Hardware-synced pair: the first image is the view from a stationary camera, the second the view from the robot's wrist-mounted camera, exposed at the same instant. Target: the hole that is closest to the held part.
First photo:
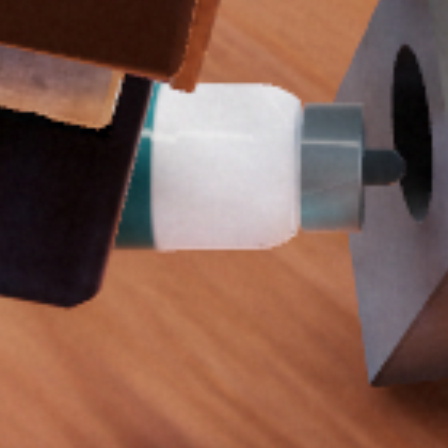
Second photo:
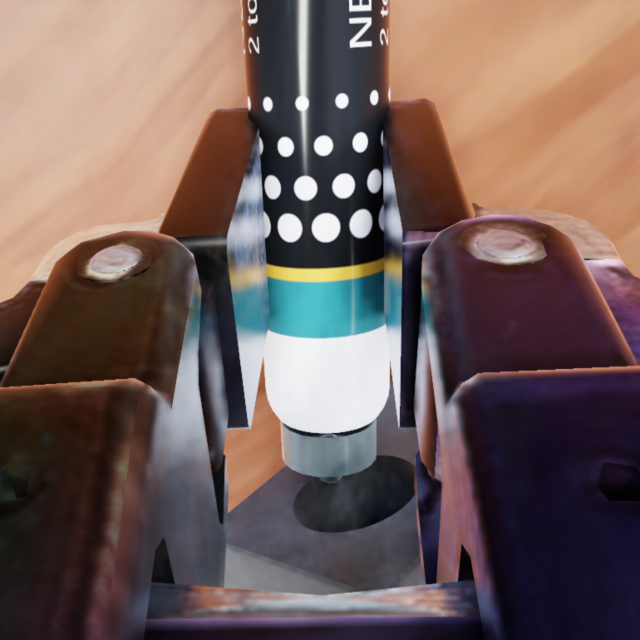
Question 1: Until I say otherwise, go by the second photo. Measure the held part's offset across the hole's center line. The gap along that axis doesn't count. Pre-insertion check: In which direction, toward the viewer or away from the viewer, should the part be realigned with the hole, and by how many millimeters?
Toward the viewer, 2.5 mm
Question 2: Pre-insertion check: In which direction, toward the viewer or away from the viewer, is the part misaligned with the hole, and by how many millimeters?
Away from the viewer, 2.5 mm
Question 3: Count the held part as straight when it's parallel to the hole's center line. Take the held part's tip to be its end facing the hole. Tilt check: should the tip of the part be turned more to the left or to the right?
right
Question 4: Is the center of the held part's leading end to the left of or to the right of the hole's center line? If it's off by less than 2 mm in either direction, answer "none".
Left
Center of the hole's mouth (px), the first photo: (411, 133)
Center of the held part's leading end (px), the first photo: (404, 167)
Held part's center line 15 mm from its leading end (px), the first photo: (255, 166)
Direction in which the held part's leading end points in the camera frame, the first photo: [1.00, 0.01, 0.08]
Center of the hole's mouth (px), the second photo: (355, 491)
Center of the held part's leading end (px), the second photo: (330, 481)
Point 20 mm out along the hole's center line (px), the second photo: (311, 365)
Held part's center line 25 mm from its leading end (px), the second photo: (324, 311)
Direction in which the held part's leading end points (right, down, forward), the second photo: [0.06, 0.92, 0.39]
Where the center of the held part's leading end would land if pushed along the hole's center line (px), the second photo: (333, 489)
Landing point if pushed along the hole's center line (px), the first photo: (418, 166)
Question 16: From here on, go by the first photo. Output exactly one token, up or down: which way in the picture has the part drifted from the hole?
down
